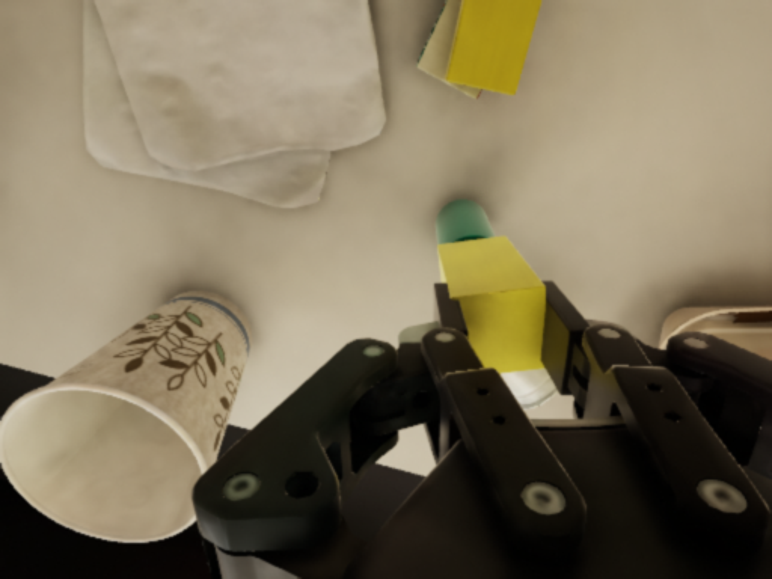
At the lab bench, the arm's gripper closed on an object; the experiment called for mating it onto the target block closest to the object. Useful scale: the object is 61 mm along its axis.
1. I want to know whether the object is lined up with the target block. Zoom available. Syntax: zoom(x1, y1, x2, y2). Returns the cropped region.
zoom(390, 170, 570, 350)
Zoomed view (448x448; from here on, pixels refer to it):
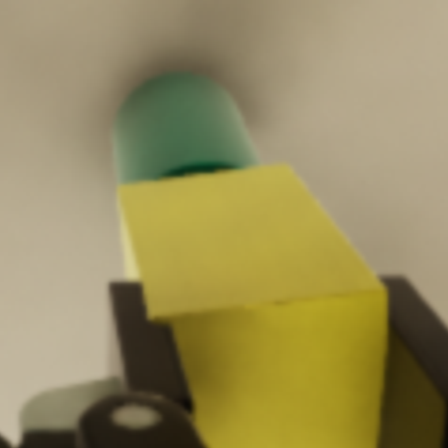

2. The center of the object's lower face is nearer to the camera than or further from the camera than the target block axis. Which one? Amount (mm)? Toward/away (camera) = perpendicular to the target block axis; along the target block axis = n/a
1.6 mm further

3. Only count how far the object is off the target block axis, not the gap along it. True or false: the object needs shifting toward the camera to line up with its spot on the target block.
True

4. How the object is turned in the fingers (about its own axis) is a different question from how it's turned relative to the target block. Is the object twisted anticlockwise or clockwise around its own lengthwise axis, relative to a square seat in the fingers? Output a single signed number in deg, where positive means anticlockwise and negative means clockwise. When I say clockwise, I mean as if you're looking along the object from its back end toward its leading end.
6.8

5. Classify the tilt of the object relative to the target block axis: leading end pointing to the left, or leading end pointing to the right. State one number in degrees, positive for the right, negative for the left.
-2.7

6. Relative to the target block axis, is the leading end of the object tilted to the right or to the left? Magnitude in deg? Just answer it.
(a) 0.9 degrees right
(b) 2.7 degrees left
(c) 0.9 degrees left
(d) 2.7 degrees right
b

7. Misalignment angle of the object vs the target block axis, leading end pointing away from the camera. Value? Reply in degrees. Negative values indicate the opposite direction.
3.9

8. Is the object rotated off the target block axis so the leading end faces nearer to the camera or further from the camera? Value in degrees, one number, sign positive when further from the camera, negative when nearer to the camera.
3.9

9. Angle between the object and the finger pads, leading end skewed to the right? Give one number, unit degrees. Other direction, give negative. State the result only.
1.4
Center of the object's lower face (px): (208, 253)
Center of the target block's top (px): (204, 239)
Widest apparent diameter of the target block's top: 164 px
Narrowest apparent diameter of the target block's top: 146 px
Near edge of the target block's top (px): (184, 166)
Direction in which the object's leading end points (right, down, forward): [0.03, -0.36, 0.93]
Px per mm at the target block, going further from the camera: 5.2
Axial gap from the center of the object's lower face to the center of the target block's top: 2.6 mm
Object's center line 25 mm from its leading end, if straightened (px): (226, 318)
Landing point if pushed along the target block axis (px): (206, 247)
